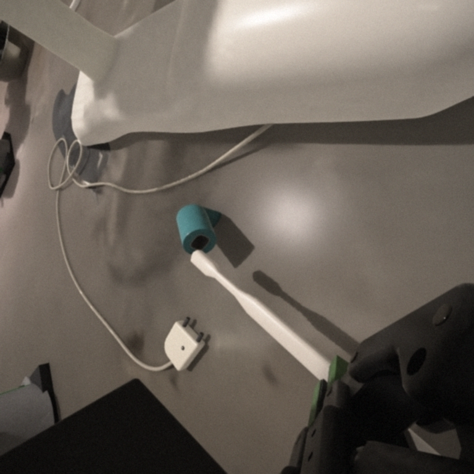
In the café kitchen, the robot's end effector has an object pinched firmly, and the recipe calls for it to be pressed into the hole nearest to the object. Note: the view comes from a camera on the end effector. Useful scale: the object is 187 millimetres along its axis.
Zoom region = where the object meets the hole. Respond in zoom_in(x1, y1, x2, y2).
zoom_in(140, 200, 240, 300)
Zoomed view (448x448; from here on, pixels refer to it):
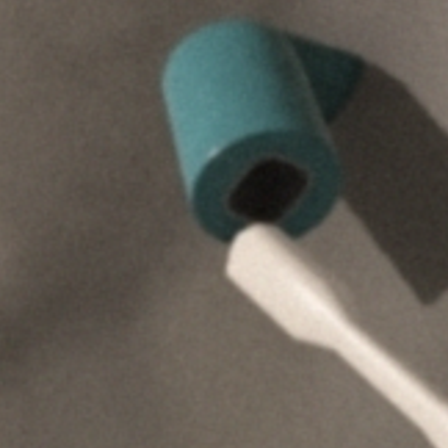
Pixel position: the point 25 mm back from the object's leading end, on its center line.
(322, 313)
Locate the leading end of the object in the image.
(242, 242)
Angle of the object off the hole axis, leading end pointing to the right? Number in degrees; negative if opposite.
-24
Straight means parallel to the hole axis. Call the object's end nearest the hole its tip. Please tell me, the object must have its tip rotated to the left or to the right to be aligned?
To the right.
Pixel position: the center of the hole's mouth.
(268, 191)
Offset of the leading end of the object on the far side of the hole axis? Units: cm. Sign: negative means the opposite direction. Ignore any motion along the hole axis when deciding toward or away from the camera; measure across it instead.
-0.3
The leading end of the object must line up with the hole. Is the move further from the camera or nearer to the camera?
further
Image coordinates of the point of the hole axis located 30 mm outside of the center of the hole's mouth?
(301, 295)
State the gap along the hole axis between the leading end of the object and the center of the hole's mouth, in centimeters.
1.5
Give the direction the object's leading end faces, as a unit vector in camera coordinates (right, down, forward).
[-0.66, -0.46, 0.59]
